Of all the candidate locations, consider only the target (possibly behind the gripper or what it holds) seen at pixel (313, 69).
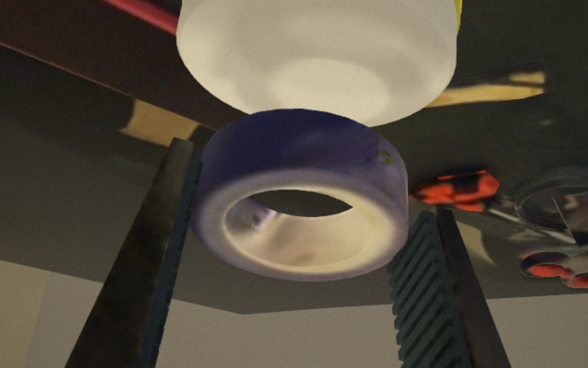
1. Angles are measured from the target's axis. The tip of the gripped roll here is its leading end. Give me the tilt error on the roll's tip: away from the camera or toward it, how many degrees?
Away from the camera, 15°
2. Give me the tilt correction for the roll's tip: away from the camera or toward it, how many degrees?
Toward the camera, 15°
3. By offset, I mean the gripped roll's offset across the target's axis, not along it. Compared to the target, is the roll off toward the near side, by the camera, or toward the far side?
Toward the far side, 6 mm.
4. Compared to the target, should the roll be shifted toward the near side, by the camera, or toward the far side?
Toward the near side, 6 mm.
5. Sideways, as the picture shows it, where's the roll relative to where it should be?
Too far right
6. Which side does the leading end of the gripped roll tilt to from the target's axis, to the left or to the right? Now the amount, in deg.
1° left
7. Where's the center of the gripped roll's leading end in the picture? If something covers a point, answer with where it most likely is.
(302, 178)
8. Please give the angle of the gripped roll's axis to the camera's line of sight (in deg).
53
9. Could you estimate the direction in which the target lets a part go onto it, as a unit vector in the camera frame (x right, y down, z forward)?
[0.11, -0.93, 0.35]
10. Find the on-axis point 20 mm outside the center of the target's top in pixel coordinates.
(305, 135)
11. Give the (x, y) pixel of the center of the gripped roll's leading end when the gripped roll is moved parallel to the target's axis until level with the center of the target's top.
(314, 81)
